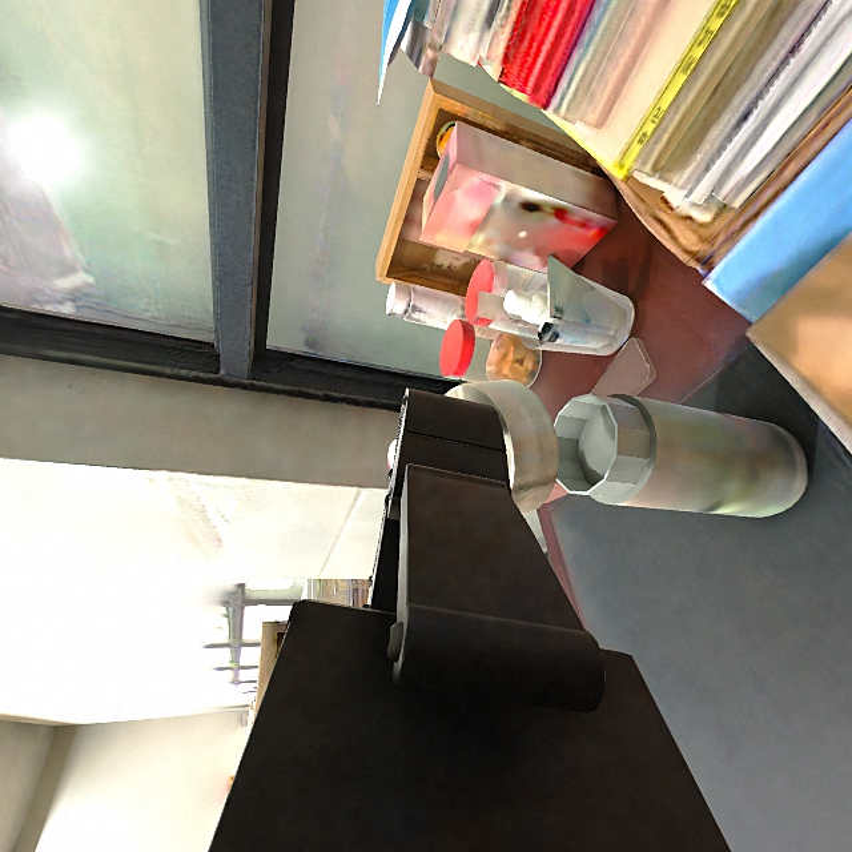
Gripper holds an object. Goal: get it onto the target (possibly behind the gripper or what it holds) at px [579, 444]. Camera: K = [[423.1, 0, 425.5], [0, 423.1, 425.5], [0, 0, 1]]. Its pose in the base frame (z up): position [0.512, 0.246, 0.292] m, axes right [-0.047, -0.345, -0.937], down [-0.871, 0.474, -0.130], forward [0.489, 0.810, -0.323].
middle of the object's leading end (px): (505, 447)
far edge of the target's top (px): (549, 440)
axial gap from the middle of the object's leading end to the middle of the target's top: 54.9 mm
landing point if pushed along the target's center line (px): (602, 459)

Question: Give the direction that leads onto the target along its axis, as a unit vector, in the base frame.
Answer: [0.00, 0.00, -1.00]

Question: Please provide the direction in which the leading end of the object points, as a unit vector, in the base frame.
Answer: [0.30, 0.08, -0.95]

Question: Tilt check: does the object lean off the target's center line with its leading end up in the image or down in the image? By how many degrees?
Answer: up, 13°

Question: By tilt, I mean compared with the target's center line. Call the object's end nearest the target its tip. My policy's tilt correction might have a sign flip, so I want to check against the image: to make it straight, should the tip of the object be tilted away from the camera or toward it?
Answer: The tip should be tilted toward the camera.

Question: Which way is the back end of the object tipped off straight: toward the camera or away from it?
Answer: The back end is tipped toward the camera.

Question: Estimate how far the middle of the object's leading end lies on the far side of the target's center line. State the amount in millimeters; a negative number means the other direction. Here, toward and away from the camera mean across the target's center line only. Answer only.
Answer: -18.5

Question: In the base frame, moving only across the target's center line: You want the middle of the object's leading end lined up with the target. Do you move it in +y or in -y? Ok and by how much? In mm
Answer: +y, 12.6 mm

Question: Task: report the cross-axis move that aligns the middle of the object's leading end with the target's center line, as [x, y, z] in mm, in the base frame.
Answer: [15.0, 12.6, 0.0]
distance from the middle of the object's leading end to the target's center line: 19.6 mm
